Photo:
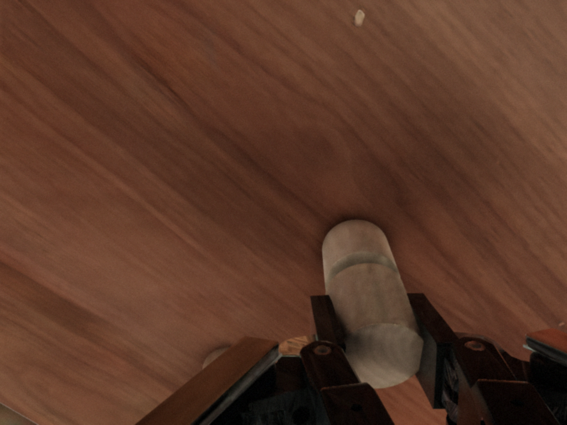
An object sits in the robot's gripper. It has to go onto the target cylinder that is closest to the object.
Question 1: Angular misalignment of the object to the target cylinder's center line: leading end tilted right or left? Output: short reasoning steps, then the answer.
Leading end at (364, 294)
20 mm back along its center line: (374, 334)
If it were straight, that would be at (371, 329)
The difference has a component of 1.7 px right
At about 3.1 px/mm, that's 1.7 / 3.1 = 0.5 mm
Its back end leans asin(0.5 / 20) = 1° that way, so its leading end points left
So: Left
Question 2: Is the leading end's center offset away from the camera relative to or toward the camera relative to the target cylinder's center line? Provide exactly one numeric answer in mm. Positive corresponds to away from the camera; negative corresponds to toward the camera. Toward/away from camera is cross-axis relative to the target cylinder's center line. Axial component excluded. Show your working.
Leading end at (364, 294), target cylinder at (362, 285)
Gap along the axis ≈ 8.6 mm
Pushed straight on, it lands at (361, 281)
Its miss has a component of 3.5 px toward the camera
Scale that way ≈ 2.23 px/mm
Offset = 3.5 / 2.23 = 1.6 mm
So: -1.6
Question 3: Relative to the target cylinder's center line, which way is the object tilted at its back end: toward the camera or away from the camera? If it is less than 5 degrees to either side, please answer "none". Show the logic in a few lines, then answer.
If it were straight, the object would be seen about 34° from end-on
It's seen about 41° from end-on
Its back end leans 41 - 34 = 7° away from the camera, so its leading end points toward the camera
So: Away
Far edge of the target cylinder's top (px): (369, 315)
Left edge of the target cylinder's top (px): (325, 292)
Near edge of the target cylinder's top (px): (355, 252)
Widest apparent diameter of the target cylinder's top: 76 px
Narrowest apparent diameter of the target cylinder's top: 64 px
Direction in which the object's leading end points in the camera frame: [-0.02, -0.49, 0.87]
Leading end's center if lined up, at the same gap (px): (365, 297)
